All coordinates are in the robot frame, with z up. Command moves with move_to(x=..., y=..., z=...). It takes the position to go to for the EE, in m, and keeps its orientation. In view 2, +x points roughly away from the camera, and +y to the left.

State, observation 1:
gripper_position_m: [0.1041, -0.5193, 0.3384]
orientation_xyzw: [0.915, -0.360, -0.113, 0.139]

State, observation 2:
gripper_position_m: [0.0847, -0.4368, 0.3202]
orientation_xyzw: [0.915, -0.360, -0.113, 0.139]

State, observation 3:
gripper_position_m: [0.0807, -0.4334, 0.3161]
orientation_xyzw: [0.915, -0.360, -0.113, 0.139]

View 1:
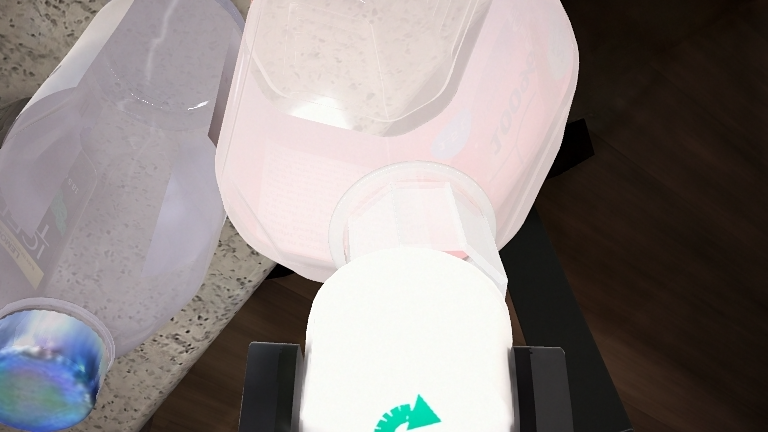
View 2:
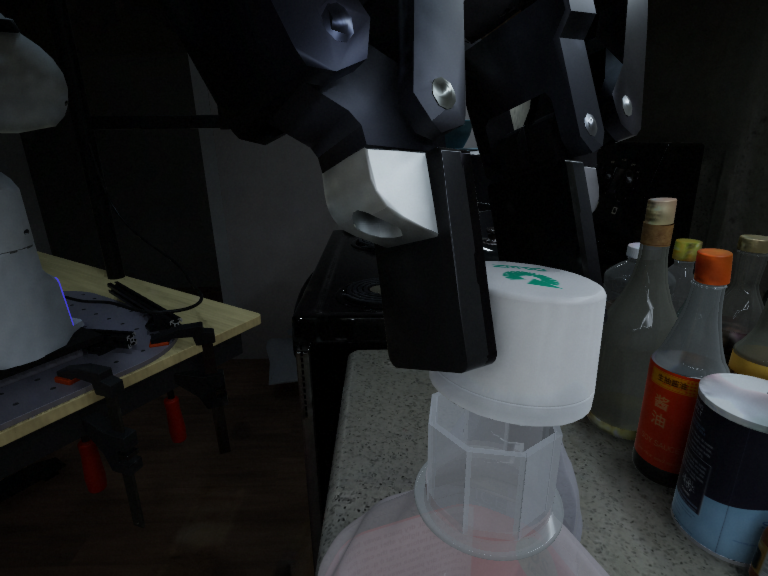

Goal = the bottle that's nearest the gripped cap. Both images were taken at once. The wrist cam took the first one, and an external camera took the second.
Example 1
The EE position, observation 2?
[0.0847, -0.4368, 0.3202]
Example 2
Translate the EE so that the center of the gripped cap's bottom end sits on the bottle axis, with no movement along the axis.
move_to(x=0.0779, y=-0.4307, z=0.3161)
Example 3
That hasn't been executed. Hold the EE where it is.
move_to(x=0.0807, y=-0.4334, z=0.3161)
